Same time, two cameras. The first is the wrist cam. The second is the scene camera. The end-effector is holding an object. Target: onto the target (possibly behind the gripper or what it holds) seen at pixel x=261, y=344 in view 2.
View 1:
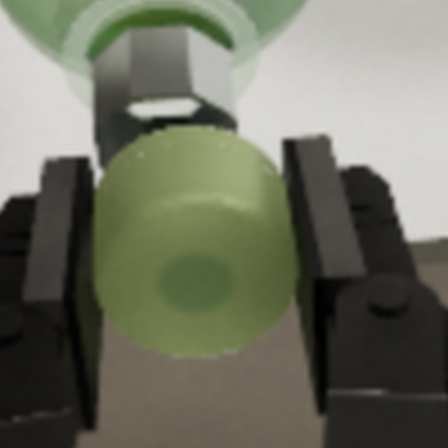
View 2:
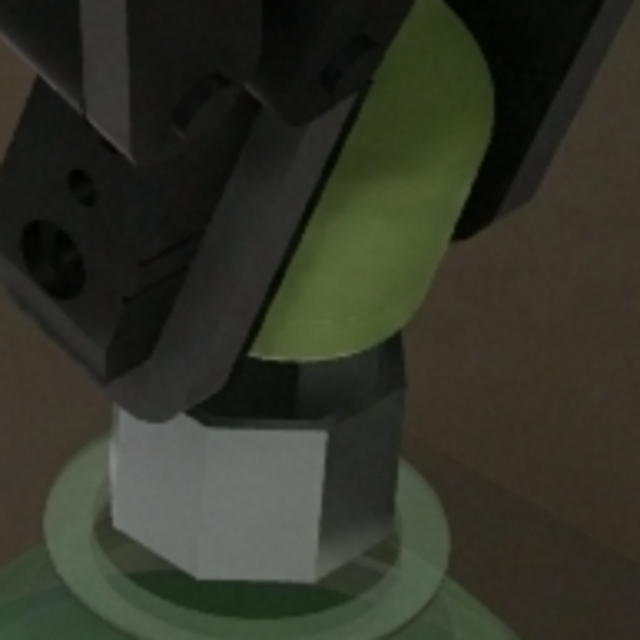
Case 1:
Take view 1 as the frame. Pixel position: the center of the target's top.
(166, 143)
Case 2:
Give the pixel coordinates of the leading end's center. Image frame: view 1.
(190, 209)
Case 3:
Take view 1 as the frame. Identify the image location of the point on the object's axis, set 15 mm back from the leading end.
(194, 270)
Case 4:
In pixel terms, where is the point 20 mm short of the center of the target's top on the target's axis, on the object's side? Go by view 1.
(173, 245)
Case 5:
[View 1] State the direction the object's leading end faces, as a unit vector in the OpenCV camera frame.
[0.01, -0.53, 0.85]
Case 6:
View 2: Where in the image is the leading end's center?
(252, 217)
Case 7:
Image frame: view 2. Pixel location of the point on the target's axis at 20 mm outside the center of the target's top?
(278, 133)
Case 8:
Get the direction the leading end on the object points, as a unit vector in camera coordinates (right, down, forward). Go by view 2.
[-0.22, 0.67, 0.71]
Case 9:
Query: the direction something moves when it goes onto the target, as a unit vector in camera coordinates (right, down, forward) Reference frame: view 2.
[-0.01, 0.82, 0.57]
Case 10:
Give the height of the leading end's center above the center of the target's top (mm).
14 mm
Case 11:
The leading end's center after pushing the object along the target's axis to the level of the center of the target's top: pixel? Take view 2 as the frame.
(241, 362)
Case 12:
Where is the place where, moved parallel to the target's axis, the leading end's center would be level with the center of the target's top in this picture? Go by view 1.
(185, 139)
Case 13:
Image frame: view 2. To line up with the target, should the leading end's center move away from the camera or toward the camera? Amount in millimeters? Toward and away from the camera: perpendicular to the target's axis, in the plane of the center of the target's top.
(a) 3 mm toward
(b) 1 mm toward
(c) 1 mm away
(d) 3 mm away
d
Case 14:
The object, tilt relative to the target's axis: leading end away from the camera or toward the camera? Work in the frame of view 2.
away
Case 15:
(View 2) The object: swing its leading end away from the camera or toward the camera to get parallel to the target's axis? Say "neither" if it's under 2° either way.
toward
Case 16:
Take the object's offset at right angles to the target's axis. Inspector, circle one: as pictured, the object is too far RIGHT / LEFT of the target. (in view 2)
Left
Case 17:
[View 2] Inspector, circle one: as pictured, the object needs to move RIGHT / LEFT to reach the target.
Right
